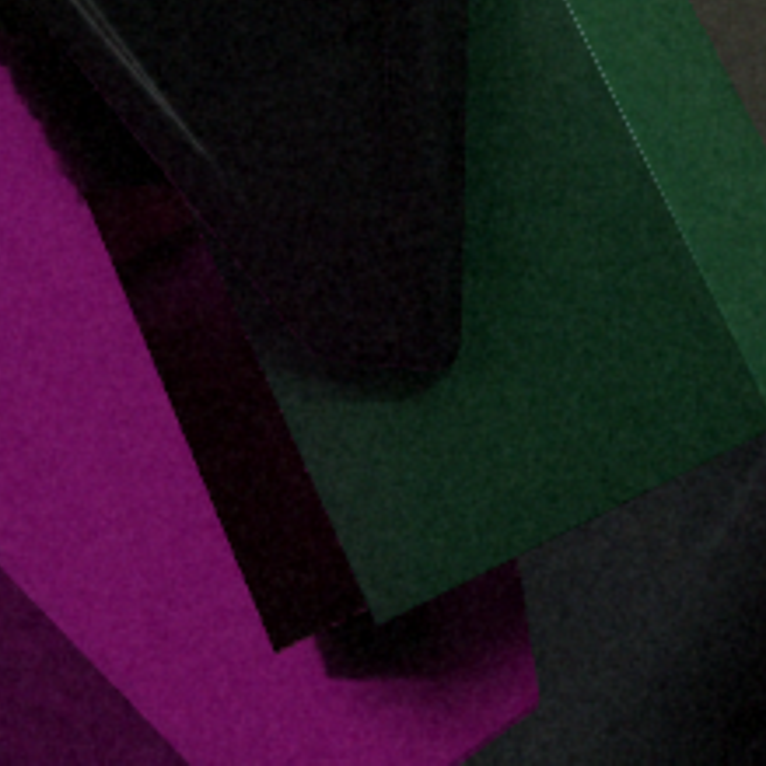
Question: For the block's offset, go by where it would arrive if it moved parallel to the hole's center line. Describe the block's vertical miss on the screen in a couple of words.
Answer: Too far down

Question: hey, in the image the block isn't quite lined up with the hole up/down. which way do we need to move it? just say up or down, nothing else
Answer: up
